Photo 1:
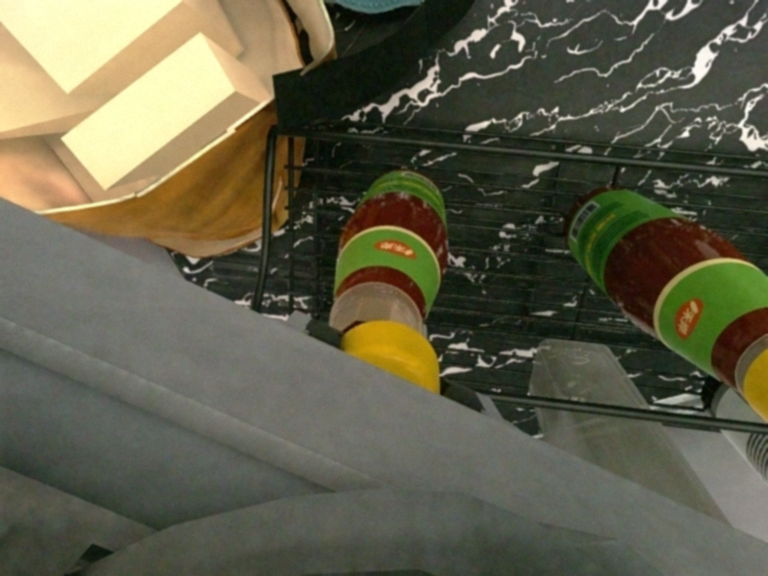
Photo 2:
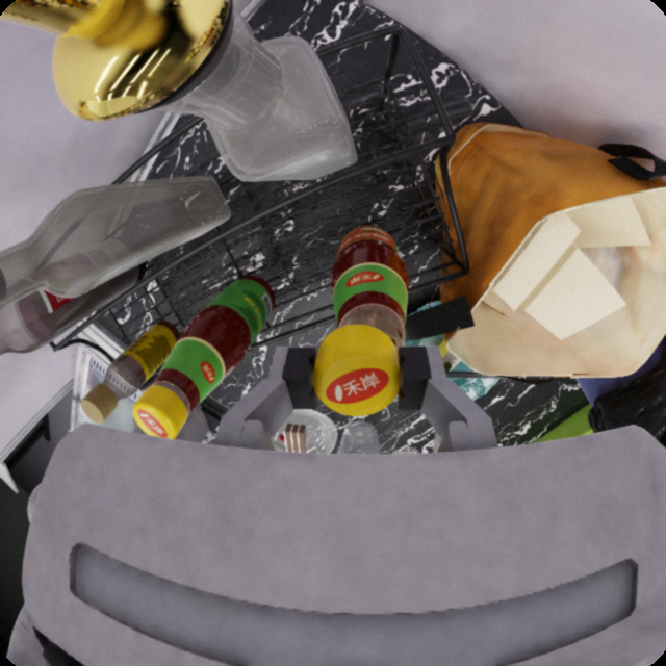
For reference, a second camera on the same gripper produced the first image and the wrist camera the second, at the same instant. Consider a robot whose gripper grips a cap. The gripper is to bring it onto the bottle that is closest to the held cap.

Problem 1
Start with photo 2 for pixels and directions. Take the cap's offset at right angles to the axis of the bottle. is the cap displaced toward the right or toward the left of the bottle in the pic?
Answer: toward the left

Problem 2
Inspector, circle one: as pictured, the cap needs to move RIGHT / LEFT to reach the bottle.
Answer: Right

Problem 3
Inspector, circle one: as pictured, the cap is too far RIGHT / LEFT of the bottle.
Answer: Left
